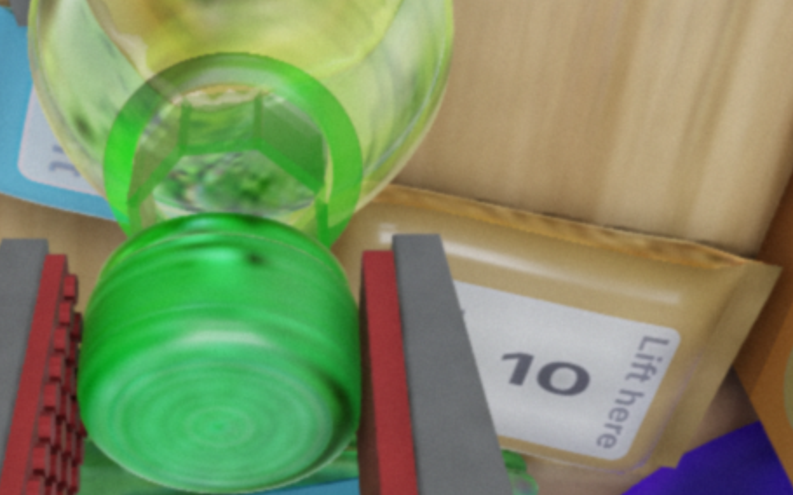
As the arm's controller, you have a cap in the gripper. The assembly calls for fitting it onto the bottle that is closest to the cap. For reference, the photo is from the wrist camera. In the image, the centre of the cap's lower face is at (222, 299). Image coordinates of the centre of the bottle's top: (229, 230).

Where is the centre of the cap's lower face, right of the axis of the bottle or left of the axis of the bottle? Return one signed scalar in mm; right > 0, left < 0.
-0.3
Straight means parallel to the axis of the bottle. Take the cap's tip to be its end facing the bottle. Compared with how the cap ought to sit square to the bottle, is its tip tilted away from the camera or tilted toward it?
Toward it
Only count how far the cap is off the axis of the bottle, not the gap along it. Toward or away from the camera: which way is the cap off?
Away from the camera
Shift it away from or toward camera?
Toward
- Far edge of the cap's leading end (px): (217, 377)
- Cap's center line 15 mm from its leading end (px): (219, 410)
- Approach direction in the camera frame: [0.07, -0.55, 0.83]
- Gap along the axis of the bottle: 11.4 mm
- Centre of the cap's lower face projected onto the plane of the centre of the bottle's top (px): (225, 247)
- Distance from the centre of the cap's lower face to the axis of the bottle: 2.3 mm
